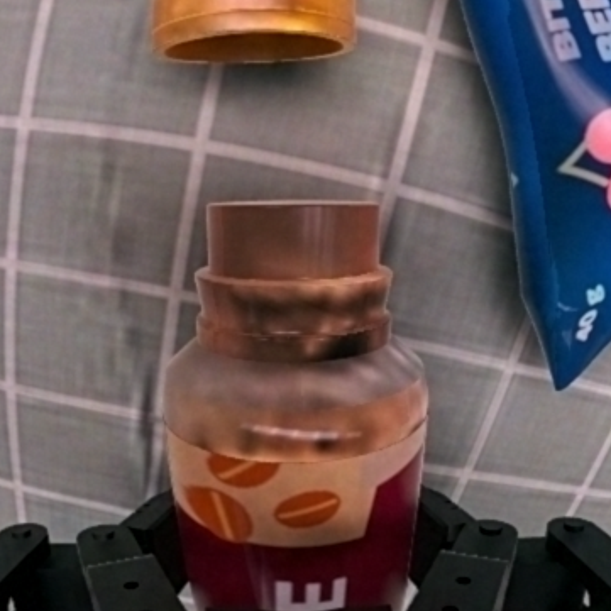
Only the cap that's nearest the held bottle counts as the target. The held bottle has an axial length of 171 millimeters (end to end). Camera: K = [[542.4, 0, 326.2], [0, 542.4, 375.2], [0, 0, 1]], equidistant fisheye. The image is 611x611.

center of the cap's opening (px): [254, 49]
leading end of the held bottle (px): [293, 201]
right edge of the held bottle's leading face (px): [378, 202]
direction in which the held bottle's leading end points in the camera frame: [0.01, -0.94, -0.33]
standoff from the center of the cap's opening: 30.0 mm
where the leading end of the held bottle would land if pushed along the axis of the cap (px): [291, 46]
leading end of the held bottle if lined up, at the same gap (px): [257, 201]
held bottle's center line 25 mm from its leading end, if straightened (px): [295, 325]

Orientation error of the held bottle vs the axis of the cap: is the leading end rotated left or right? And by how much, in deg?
1° right

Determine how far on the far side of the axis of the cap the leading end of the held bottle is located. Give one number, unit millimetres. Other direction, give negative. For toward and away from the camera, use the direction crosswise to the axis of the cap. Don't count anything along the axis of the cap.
-2.2

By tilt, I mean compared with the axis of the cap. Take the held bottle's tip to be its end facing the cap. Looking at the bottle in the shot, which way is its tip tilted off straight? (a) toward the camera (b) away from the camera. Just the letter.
b
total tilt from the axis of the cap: 6°
